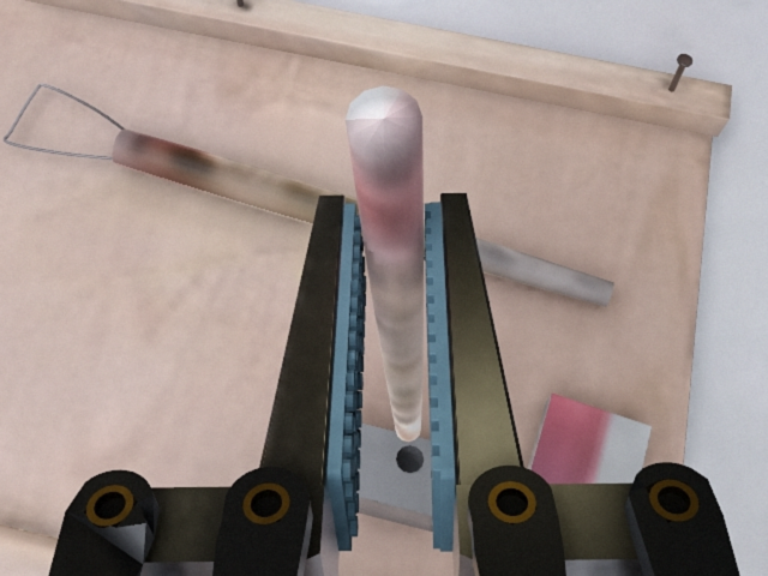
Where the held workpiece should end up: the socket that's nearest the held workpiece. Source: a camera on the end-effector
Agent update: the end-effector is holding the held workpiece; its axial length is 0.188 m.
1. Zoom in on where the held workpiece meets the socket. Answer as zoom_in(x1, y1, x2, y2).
zoom_in(350, 380, 470, 500)
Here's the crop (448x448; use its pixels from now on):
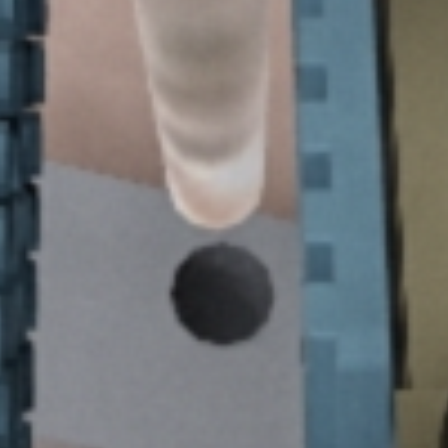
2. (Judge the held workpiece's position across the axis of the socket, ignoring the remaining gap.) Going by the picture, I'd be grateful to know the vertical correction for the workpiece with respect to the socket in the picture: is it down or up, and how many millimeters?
Down, 2.1 mm
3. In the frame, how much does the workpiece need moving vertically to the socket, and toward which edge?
2.1 mm, toward the bottom edge
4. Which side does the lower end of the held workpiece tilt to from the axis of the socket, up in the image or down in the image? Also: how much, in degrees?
Up, 1 degree
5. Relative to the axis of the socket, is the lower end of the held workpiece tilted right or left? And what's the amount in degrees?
Right, 4 degrees
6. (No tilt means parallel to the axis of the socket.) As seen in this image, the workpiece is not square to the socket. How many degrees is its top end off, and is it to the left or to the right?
4 degrees, to the left
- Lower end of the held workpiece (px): (216, 182)
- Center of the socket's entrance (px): (222, 293)
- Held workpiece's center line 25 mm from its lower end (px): (210, 110)
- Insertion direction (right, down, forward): [-0.03, 0.41, 0.91]
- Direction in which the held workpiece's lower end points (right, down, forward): [0.04, 0.38, 0.92]
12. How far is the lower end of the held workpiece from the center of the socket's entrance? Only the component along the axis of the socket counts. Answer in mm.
Hard to tell from nearly end-on: probably 25 to 59 mm. A look from the side would help.
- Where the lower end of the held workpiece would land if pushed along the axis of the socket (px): (198, 272)
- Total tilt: 4 degrees
